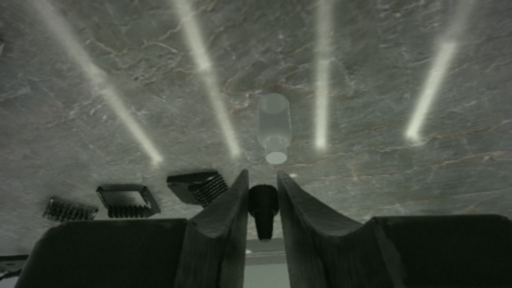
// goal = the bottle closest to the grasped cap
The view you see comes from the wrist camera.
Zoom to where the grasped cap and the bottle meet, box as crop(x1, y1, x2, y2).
crop(190, 130, 340, 280)
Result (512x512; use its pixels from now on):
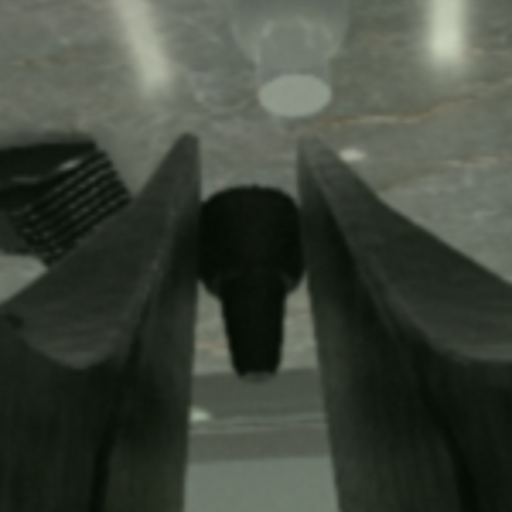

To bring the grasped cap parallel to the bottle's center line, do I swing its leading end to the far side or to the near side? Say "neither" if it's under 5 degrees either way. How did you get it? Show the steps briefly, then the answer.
If it were straight, the grasped cap would be seen about 61° from end-on
It's seen about 60° from end-on
Its tail end leans 61 - 60 = 1° to the near side, so its leading end points to the far side
So: neither

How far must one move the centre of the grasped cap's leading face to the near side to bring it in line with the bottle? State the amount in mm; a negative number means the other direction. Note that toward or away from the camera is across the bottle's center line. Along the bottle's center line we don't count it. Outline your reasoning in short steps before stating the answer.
Leading end at (248, 211), bottle at (294, 96)
Gap along the axis ≈ 18.9 mm
Pushed straight on, it lands at (246, 108)
Its miss has a component of 10.7 px to the far side
Scale that way ≈ 3.57 px/mm
Offset = 10.7 / 3.57 = 3.0 mm
So: 3.0
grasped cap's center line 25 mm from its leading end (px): (256, 374)
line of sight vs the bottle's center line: 54 degrees
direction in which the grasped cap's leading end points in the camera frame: [-0.03, -0.77, 0.64]
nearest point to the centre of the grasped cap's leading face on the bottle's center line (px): (300, 199)
